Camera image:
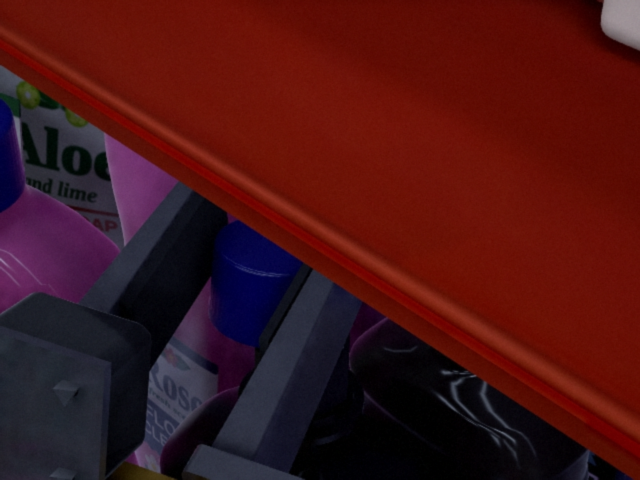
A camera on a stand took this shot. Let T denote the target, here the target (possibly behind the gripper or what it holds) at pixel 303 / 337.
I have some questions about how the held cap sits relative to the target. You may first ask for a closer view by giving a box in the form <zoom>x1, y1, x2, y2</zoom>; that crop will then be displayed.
<zoom>130, 190, 400, 460</zoom>
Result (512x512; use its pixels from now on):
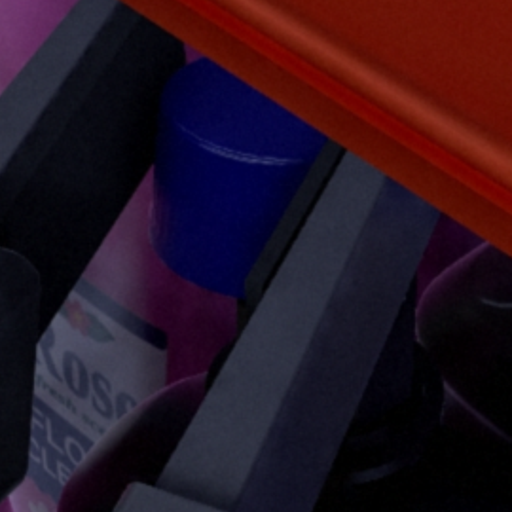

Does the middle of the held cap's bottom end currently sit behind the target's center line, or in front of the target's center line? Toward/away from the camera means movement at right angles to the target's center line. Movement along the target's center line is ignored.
Behind

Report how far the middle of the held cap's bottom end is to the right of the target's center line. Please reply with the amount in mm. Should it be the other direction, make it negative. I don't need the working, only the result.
-8

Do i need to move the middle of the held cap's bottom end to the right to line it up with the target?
Yes

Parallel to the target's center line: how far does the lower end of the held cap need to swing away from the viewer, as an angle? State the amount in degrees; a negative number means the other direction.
6

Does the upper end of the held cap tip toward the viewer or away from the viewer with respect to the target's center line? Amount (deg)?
6° away

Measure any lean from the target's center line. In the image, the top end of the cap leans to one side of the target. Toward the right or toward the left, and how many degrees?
Toward the right, 3°

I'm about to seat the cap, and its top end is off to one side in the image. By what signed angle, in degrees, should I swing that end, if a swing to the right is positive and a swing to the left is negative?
-3°
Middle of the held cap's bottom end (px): (265,234)
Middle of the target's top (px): (328,280)
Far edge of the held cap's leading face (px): (267,171)
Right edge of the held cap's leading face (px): (383,241)
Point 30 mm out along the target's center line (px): (335,80)
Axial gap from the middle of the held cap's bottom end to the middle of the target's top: 4 mm
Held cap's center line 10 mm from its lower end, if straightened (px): (266,169)
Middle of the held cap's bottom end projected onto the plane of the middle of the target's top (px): (265,260)
